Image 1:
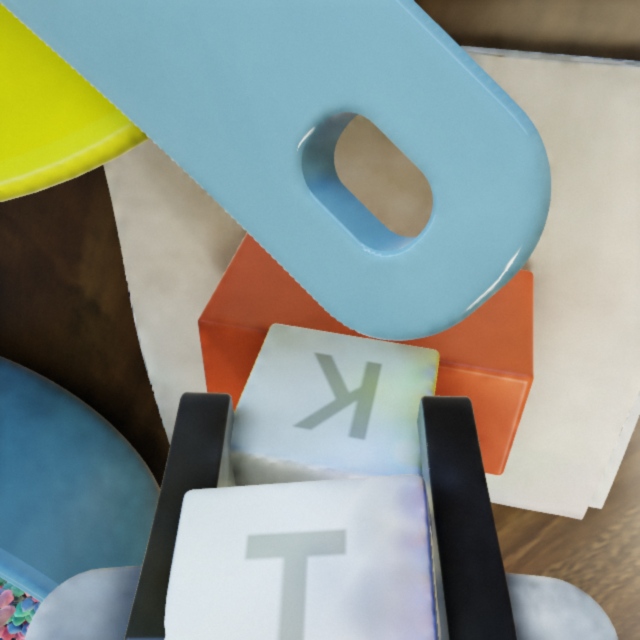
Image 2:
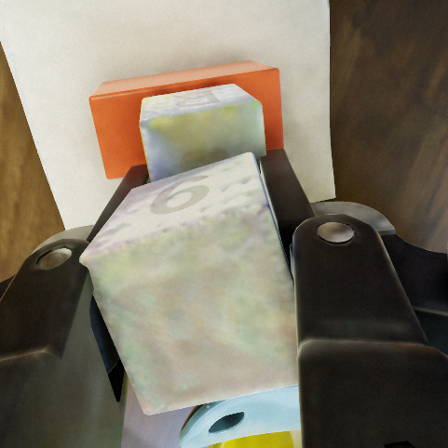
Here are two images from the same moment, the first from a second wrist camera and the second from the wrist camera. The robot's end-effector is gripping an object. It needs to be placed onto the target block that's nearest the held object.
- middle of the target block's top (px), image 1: [316, 524]
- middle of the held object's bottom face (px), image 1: [322, 532]
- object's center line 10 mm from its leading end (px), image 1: [320, 608]
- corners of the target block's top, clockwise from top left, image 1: [216, 447], [422, 487], [403, 592], [232, 553]
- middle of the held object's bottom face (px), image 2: [210, 227]
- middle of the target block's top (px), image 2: [209, 169]
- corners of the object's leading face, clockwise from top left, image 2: [129, 186], [252, 149], [290, 267], [172, 297]
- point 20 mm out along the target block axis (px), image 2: [226, 208]
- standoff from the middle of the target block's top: 7.6 mm
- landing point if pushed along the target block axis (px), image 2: [205, 211]
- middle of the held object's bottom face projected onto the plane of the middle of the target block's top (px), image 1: [334, 485]
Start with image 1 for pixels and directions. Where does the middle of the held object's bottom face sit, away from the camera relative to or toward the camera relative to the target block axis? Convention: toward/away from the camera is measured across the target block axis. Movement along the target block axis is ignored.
toward
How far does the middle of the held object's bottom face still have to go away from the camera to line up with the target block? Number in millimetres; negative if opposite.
+11.4
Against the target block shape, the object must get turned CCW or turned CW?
CW
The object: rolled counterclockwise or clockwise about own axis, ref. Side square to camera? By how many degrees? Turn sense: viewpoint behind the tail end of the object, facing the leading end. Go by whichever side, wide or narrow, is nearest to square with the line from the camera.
counterclockwise, 12°
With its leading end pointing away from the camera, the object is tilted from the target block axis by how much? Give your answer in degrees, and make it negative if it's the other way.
-5
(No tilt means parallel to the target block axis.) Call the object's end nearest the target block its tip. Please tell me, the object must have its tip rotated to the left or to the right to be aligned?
To the right.
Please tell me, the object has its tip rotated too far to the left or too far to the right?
Too far to the left.
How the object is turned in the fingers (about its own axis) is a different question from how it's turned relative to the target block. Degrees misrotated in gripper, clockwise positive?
-10°
